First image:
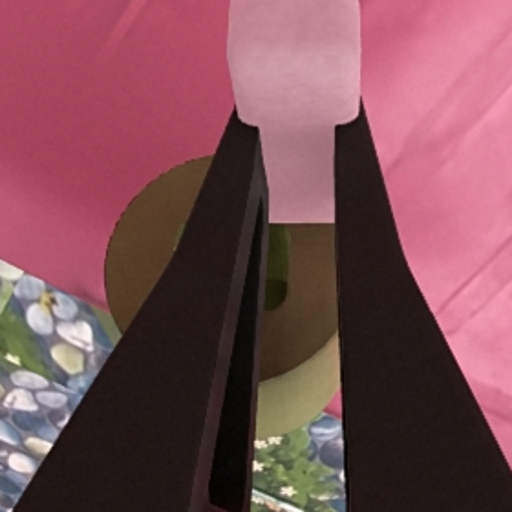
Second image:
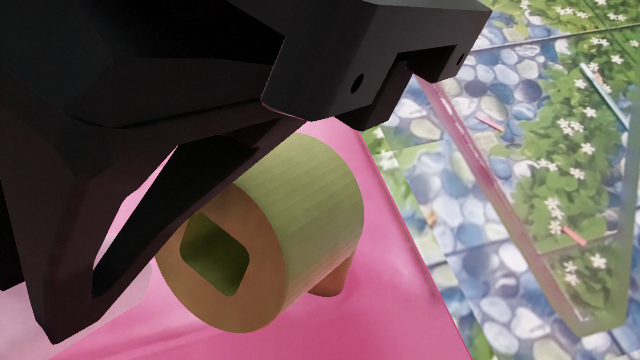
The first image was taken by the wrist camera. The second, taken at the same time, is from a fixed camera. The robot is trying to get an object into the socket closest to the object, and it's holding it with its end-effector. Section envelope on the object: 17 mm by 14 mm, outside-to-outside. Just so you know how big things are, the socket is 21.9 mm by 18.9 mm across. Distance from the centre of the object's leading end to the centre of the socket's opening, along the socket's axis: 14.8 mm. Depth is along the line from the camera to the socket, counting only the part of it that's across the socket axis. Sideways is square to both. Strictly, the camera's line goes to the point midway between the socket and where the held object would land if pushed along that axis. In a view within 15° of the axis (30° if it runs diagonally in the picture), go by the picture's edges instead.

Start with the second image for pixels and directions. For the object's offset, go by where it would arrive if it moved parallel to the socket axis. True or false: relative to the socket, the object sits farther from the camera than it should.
True
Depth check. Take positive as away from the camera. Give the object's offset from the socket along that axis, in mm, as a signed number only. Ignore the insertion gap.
+13.6
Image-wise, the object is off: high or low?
High
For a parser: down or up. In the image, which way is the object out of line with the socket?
up
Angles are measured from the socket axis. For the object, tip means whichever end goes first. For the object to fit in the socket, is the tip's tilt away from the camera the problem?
Yes
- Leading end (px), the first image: (306, 192)
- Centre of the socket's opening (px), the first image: (230, 262)
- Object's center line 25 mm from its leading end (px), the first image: (300, 117)
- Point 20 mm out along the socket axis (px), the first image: (219, 214)
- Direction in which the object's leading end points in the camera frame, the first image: [0.03, 0.43, 0.90]
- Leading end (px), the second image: (131, 265)
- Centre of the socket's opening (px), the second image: (213, 254)
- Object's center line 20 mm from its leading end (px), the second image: (68, 298)
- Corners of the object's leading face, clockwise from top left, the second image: (114, 230), (158, 263), (147, 299), (105, 266)
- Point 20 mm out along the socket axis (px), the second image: (160, 286)
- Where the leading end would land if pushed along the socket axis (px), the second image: (170, 244)
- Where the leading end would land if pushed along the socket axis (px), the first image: (307, 229)
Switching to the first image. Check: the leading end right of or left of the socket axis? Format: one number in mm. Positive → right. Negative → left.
+15.1
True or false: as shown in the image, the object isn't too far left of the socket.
True
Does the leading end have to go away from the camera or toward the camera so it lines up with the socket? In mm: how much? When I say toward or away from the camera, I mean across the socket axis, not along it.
5.1 mm toward
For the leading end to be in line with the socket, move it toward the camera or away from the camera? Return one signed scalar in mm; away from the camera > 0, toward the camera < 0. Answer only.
-5.1
